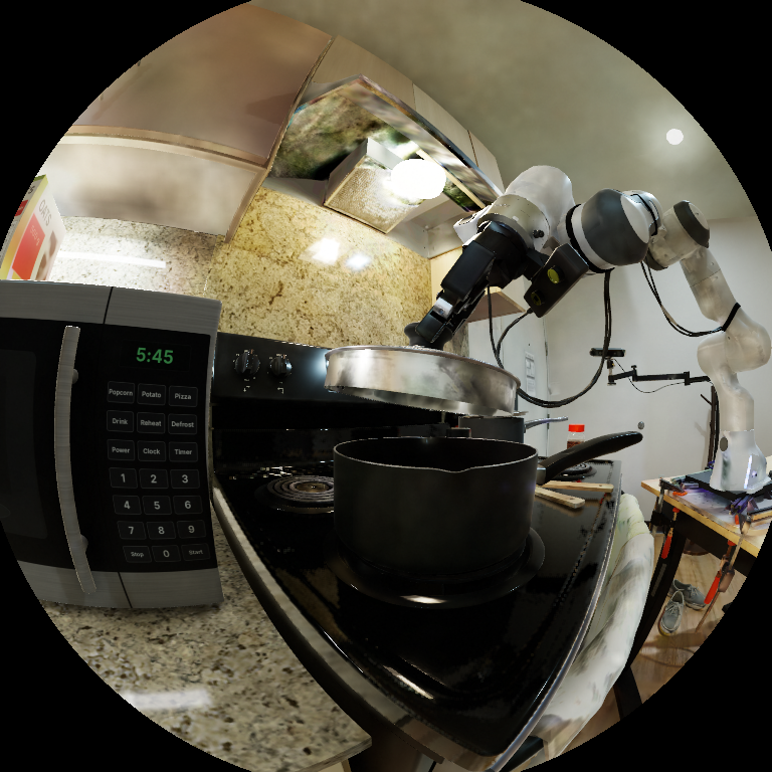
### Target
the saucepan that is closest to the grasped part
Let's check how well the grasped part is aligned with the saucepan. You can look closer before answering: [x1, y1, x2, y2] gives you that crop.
[260, 220, 630, 590]
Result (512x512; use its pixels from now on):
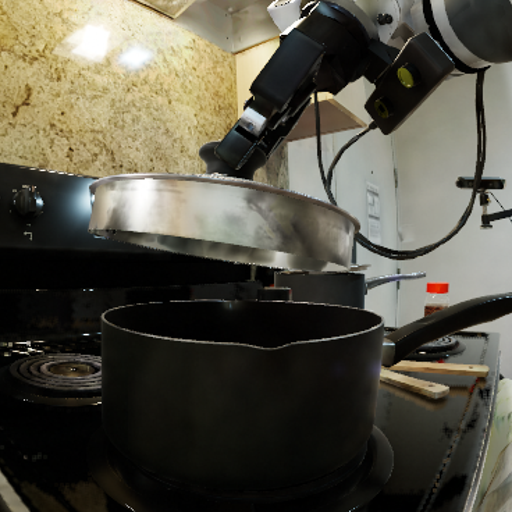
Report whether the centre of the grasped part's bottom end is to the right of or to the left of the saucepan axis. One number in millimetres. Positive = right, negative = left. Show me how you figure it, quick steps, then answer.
Bottom at [218, 254], saucepan at [244, 316]
Gap along the axis ≈ 45.7 mm
Pushed straight in, it lands at [217, 314]
Its miss has a component of 26.7 px left
Scale that way ≈ 1.33 px/mm
Offset = 26.7 / 1.33 = 20.1 mm
So: -20.1
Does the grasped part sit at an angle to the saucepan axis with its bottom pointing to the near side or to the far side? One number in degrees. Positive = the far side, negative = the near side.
-3
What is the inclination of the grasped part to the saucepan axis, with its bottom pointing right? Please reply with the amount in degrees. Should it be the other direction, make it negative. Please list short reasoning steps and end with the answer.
Bottom at [218, 254]
50 mm back along its center line: [227, 190]
If it were straight, that would be at [218, 189]
The difference has a component of 9.0 px right
At about 1.3 px/mm, that's 9.0 / 1.3 = 6.9 mm
Its tail end leans asin(6.9 / 50) = 8° that way, so its bottom points left
So: -8
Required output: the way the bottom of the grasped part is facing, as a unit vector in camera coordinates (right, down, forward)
[-0.16, 0.98, -0.10]
